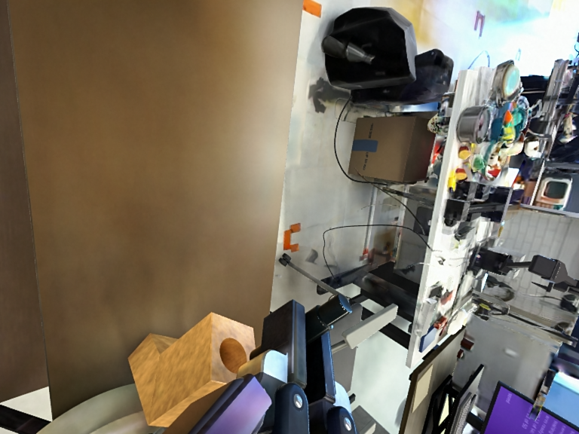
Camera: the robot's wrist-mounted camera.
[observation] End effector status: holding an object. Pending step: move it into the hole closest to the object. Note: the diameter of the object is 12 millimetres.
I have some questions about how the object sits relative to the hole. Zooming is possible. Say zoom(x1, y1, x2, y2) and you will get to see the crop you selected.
zoom(210, 280, 340, 410)
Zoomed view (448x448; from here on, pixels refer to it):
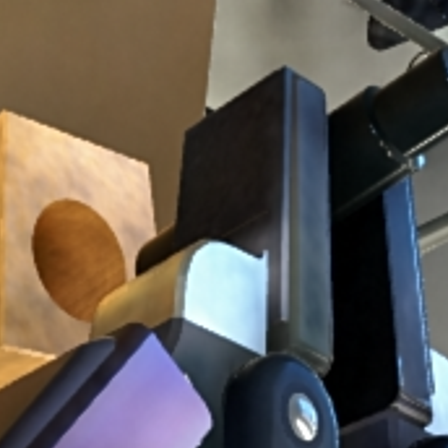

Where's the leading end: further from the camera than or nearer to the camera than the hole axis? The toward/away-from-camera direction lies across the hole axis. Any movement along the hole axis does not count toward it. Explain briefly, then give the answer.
Leading end at (164, 281), hole at (80, 258)
Gap along the axis ≈ 7.3 mm
Pushed straight in, it lands at (130, 305)
Its miss has a component of 22.1 px further from the camera
Scale that way ≈ 4.81 px/mm
Offset = 22.1 / 4.81 = 4.6 mm
Answer: further

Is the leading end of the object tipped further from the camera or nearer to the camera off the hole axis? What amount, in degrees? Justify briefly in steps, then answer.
If it were straight, the object would be seen about 52° from end-on
It's seen about 50° from end-on
Its back end leans 52 - 50 = 2° nearer to the camera, so its leading end points further from the camera
Answer: 2 degrees further

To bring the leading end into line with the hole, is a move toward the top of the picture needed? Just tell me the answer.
yes
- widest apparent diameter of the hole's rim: 129 px
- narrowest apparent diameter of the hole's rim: 87 px
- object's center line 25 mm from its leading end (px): (288, 198)
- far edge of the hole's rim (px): (115, 235)
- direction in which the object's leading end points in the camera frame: [-0.72, 0.62, 0.31]
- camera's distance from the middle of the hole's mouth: 15.8 cm
